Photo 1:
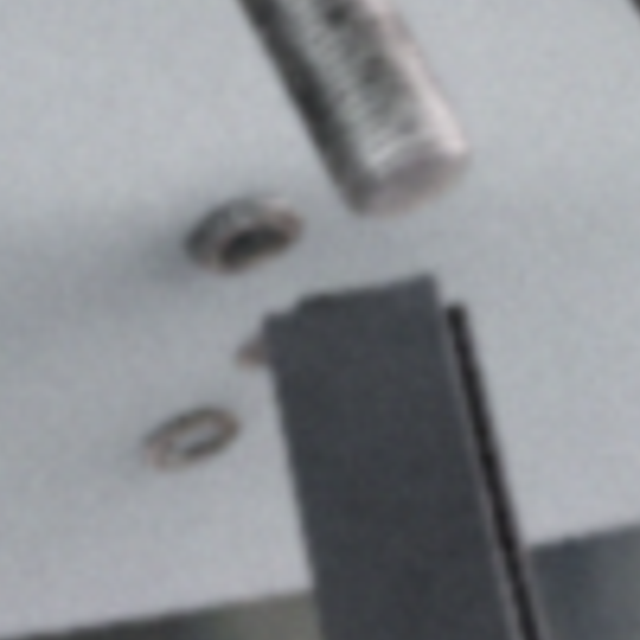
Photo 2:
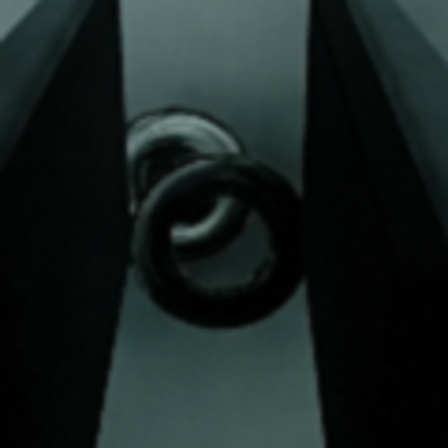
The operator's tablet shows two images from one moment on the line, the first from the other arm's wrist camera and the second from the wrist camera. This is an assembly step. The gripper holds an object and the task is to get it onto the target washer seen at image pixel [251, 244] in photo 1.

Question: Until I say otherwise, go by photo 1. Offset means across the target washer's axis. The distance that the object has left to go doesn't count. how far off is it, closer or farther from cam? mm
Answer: farther, 9 mm
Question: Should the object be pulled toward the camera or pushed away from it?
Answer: pulled
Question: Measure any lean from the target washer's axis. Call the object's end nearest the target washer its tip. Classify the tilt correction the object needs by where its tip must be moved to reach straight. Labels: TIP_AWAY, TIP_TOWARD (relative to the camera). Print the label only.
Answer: TIP_AWAY
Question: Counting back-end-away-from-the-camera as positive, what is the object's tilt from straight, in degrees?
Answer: 10 degrees
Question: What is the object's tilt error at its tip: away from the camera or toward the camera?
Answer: The tip is off by 10° toward the camera.
